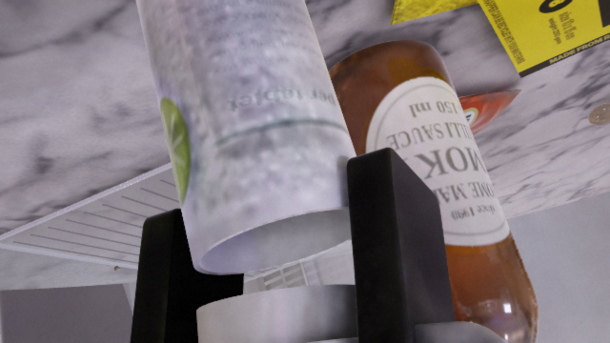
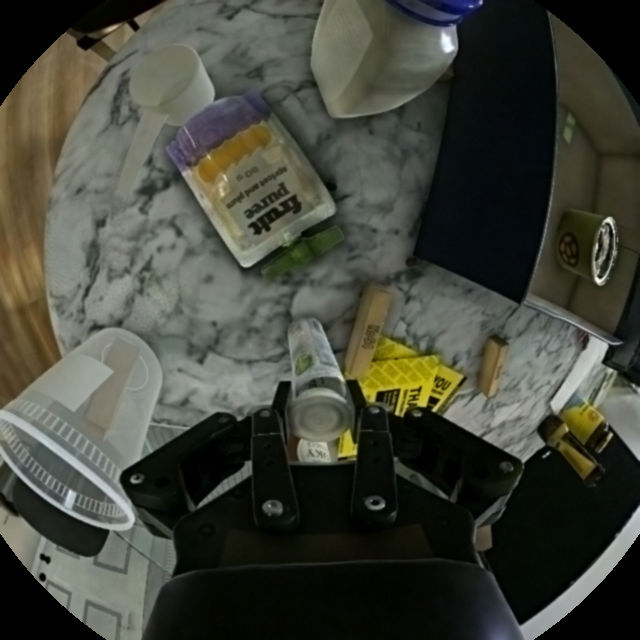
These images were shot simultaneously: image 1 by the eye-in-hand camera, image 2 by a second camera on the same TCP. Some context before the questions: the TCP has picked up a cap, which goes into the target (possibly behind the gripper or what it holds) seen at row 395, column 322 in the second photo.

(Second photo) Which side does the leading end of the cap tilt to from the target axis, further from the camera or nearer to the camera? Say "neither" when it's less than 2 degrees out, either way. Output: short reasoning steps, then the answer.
Leading end at [318, 407]
10 mm back along its center line: [319, 419]
If it were straight, that would be at [322, 420]
The difference has a component of 0.9 px nearer to the camera
At about 1.29 px/mm, that's 0.9 / 1.29 = 0.7 mm
Its tail end leans asin(0.7 / 10) = 4° that way, so its leading end points further from the camera
Final answer: Further

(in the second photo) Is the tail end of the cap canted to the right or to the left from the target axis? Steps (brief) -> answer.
Leading end at [318, 407]
10 mm back along its center line: [319, 419]
If it were straight, that would be at [322, 420]
The difference has a component of 2.5 px to the left
At about 1.94 px/mm, that's 2.5 / 1.94 = 1.3 mm
Its tail end leans asin(1.3 / 10) = 7° that way, so its leading end points to the right
Final answer: Left

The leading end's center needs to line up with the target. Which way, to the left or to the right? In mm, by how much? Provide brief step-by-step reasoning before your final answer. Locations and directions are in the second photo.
Leading end at [318, 407], target at [322, 395]
Gap along the axis ≈ 8.5 mm
Pushed straight in, it lands at [316, 397]
Its miss has a component of 6.1 px to the left
Scale that way ≈ 1.75 px/mm
Offset = 6.1 / 1.75 = 3.5 mm
Final answer: Right, 3.5 mm
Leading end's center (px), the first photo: [284, 301]
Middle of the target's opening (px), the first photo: [286, 243]
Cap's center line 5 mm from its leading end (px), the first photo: [288, 334]
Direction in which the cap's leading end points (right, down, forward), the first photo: [-0.13, -0.94, 0.32]
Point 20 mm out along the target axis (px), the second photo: [329, 420]
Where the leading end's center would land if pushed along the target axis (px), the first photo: [271, 250]

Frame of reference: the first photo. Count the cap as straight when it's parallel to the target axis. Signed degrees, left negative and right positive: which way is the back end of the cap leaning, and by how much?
-8°

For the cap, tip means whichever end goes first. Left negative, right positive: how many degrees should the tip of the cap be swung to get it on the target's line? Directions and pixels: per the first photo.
-8°
